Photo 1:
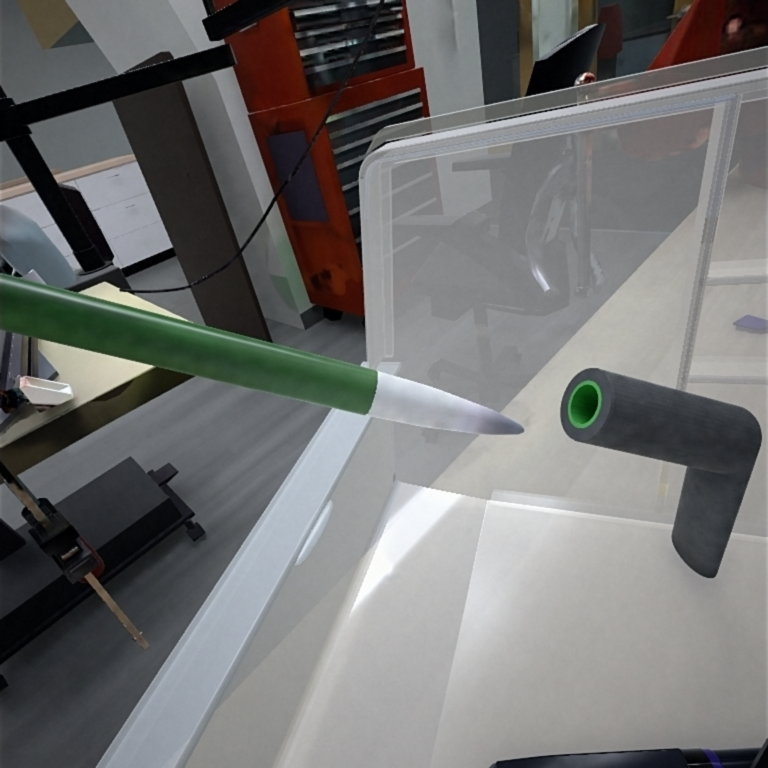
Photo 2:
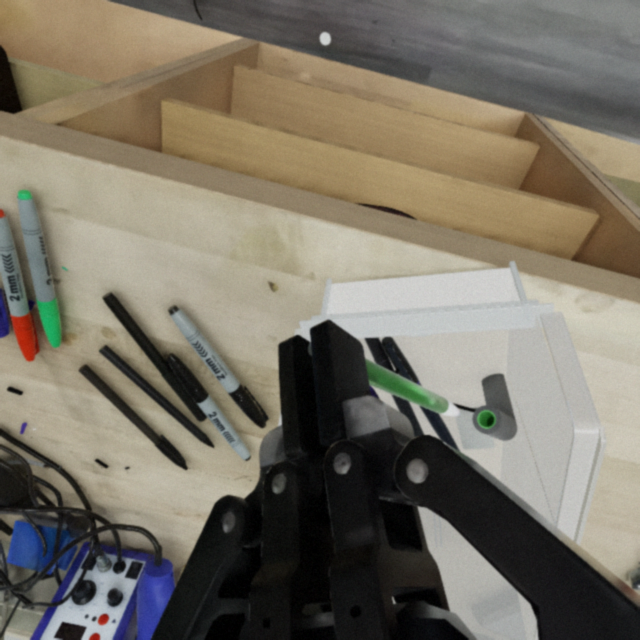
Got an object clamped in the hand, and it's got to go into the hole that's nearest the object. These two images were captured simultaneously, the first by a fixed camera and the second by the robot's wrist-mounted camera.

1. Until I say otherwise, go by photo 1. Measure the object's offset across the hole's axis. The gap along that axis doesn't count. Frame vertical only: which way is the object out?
Toward the bottom

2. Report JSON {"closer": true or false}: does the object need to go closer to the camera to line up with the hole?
{"closer": false}
